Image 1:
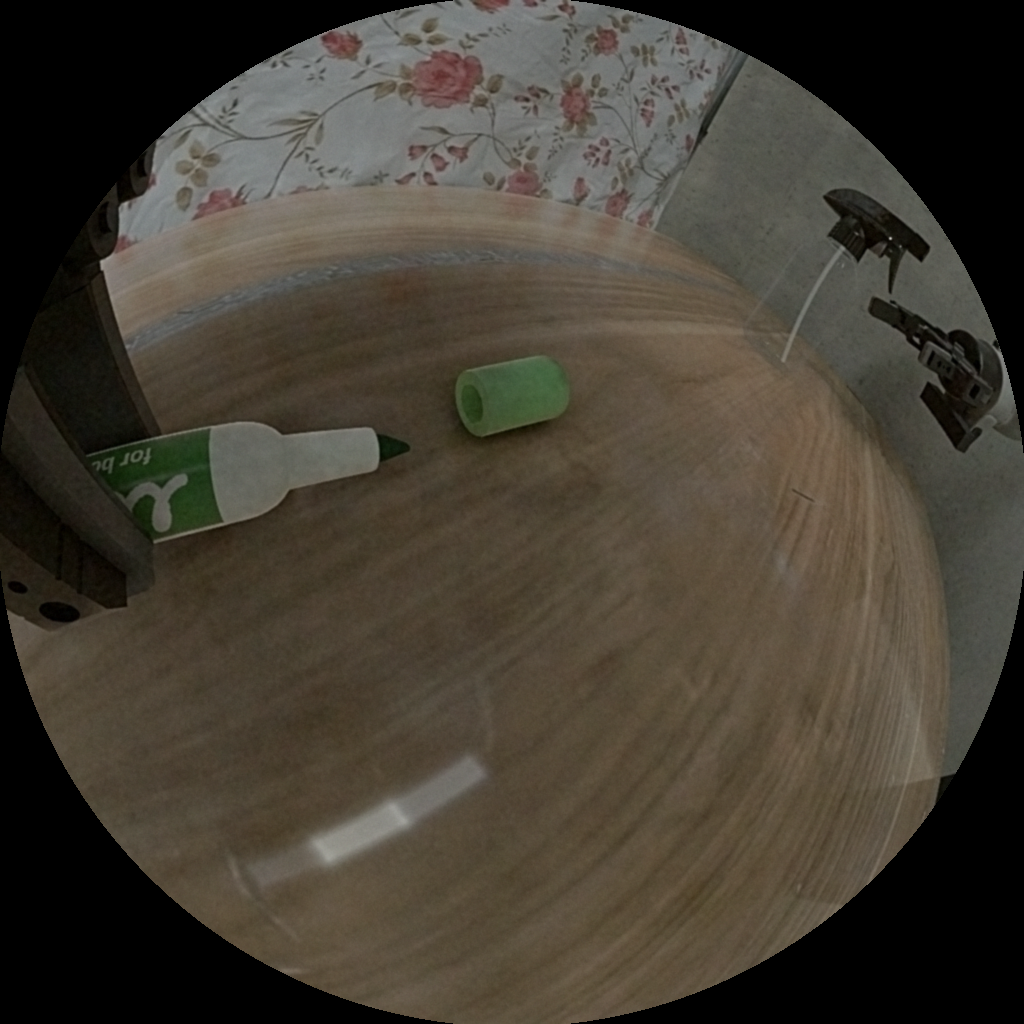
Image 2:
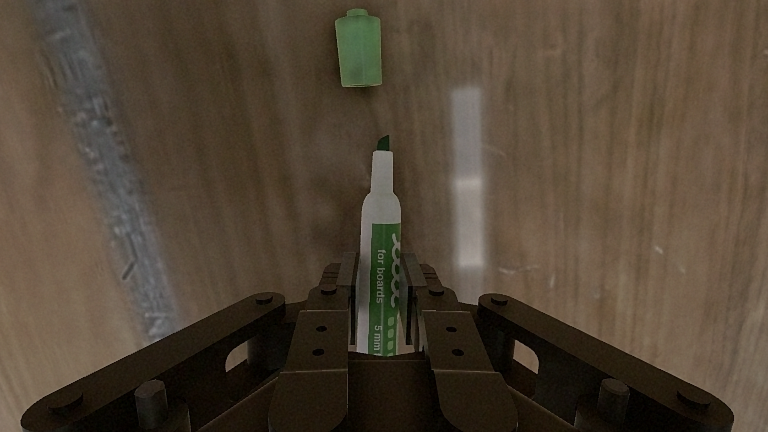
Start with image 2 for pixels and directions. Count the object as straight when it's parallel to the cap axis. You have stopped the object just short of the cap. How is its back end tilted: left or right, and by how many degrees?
Left, 5°
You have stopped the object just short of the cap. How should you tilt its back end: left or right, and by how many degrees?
Right, 5°
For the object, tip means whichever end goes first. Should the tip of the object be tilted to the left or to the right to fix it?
The tip should be tilted to the left.
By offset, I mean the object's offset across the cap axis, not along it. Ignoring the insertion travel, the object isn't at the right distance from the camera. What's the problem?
It's too close to the camera.
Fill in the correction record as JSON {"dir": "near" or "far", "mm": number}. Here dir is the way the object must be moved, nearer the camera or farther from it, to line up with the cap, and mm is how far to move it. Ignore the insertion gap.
{"dir": "far", "mm": 2}
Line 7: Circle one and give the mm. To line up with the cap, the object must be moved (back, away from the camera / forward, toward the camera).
Back, away from the camera, 2 mm
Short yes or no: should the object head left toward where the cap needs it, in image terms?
Yes
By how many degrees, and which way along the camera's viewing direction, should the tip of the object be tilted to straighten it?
10° toward the camera
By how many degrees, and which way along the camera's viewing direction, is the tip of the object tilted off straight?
10° away from the camera
